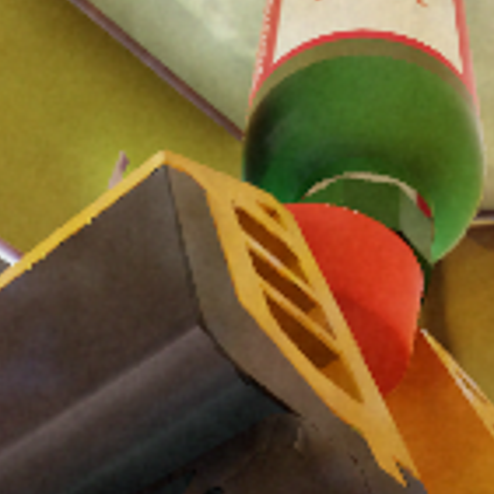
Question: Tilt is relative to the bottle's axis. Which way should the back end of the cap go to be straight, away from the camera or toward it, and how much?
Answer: Toward the camera, 7.8 degrees.

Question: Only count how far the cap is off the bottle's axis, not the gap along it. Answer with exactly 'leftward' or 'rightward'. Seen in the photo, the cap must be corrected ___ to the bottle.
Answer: rightward

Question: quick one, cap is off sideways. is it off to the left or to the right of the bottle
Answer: to the left

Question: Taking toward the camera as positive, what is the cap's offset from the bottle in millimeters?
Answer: 6.0 mm

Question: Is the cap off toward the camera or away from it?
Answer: toward

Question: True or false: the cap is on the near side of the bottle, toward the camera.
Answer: True

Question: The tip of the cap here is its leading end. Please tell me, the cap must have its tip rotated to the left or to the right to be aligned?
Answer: To the left.

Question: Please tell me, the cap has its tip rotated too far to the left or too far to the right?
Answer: Too far to the right.

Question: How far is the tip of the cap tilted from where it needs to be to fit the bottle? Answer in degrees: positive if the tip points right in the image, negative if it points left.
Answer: +9.0°
